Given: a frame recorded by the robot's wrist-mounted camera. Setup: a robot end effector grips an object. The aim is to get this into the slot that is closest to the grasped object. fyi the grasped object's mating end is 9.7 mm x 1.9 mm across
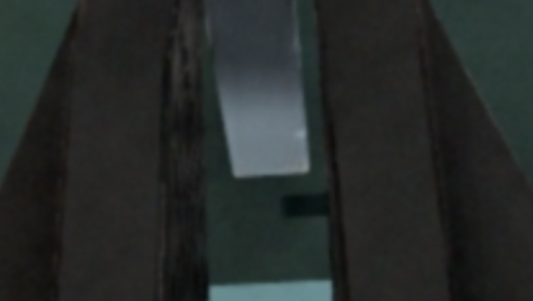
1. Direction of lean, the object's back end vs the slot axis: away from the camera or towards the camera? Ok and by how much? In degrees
8.4° away

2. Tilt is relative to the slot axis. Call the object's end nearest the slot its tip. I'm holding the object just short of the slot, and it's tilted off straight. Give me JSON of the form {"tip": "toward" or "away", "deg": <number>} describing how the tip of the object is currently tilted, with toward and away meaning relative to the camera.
{"tip": "toward", "deg": 8.4}

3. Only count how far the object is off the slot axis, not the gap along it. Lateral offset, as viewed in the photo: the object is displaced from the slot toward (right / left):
Left

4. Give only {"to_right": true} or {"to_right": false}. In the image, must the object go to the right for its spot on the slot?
{"to_right": true}

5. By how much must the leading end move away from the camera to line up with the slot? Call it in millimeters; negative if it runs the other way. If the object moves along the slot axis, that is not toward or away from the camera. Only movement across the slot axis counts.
-2.0

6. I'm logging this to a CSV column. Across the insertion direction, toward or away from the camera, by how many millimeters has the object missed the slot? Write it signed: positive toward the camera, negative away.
-2.0

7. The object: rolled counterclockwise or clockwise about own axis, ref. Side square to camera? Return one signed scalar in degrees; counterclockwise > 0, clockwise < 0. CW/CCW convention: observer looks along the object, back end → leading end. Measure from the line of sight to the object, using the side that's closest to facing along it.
-5.6
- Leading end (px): (271, 169)
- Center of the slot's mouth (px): (320, 204)
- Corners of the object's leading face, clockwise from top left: (233, 164), (309, 160), (310, 174), (233, 178)
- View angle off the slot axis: 16.7°
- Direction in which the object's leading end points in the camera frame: [0.08, 0.67, 0.74]
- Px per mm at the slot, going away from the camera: 7.6
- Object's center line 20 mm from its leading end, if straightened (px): (261, 112)
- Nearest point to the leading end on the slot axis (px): (318, 179)
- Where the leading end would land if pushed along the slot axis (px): (276, 195)
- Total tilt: 8.4°
